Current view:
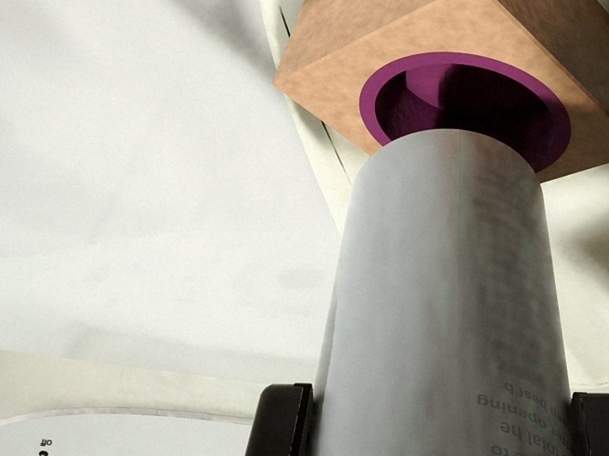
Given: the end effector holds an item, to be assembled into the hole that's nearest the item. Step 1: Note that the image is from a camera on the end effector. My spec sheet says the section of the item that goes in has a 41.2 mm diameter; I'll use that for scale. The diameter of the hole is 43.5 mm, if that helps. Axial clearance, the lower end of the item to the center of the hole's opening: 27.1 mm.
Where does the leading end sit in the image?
(446, 208)

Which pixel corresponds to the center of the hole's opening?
(463, 123)

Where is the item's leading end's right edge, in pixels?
(541, 219)

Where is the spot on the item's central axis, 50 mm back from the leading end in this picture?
(442, 412)

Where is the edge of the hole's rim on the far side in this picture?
(454, 170)

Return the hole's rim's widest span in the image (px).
182 px

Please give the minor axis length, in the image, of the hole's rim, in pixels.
106 px

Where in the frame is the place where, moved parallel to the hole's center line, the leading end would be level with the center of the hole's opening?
(466, 107)

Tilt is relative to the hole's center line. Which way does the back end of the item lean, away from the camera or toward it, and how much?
Toward the camera, 21 degrees.

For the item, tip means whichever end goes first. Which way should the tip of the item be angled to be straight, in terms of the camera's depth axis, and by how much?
Toward the camera, 21°

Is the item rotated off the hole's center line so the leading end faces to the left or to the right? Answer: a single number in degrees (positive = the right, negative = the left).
-6

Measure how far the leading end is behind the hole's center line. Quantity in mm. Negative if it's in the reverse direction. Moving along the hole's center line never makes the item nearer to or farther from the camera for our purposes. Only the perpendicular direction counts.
-6.3
